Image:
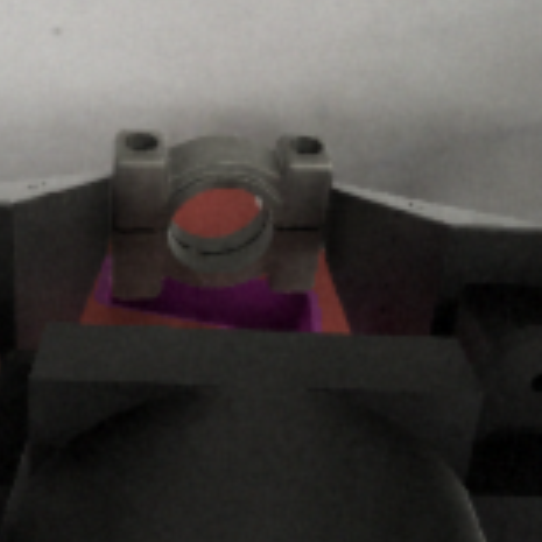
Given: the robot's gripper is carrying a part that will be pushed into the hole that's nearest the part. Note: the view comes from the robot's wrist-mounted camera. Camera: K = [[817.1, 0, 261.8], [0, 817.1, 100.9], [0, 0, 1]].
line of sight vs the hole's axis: 49 deg
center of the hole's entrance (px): [212, 296]
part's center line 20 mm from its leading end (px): [217, 213]
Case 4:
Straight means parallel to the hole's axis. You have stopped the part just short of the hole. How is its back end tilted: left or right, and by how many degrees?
Left, 9°
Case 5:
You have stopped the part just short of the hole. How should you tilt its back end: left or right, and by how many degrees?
Right, 9°
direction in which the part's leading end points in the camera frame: [-0.10, 0.88, 0.46]
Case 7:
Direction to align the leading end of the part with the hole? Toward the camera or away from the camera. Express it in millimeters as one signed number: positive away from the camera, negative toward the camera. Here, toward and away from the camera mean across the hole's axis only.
5.9
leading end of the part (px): [211, 281]
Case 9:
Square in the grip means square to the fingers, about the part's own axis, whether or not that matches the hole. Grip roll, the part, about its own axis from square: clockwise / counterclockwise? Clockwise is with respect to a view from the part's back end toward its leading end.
counterclockwise
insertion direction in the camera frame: [-0.26, 0.85, 0.46]
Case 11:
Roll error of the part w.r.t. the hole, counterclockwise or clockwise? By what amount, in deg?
counterclockwise, 8 deg
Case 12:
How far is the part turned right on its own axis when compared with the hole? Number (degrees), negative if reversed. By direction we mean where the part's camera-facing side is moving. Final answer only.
8
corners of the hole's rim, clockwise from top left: [115, 253], [309, 290], [314, 341], [104, 303]
